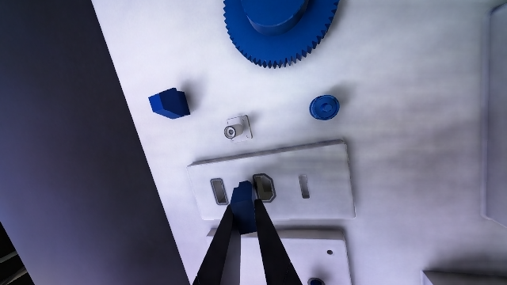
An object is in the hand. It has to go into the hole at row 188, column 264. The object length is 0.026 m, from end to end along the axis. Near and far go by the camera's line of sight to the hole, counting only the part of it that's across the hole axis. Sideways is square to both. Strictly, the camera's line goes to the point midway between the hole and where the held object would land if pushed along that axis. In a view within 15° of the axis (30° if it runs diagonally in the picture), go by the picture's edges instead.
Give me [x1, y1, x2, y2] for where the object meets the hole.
[200, 150, 300, 250]
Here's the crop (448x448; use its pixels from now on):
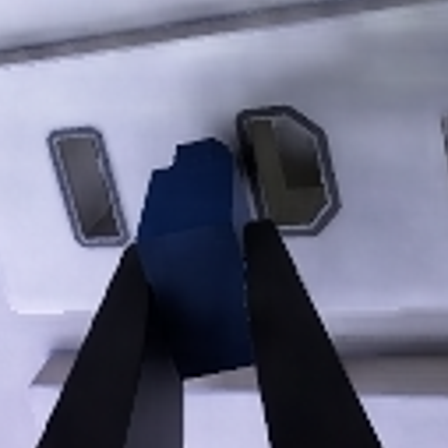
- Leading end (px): (214, 185)
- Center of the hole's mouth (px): (289, 172)
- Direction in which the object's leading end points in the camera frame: [0.00, -0.24, 0.97]
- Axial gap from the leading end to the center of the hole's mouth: 2.9 mm
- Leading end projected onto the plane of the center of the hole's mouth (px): (219, 175)
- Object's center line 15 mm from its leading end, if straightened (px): (181, 240)
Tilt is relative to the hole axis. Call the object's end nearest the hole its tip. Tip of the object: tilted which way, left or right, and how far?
15° to the left
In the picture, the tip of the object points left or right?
left
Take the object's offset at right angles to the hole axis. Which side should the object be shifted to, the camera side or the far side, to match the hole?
The camera side, 6.8 mm.
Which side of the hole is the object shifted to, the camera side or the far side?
The far side, 6.8 mm.
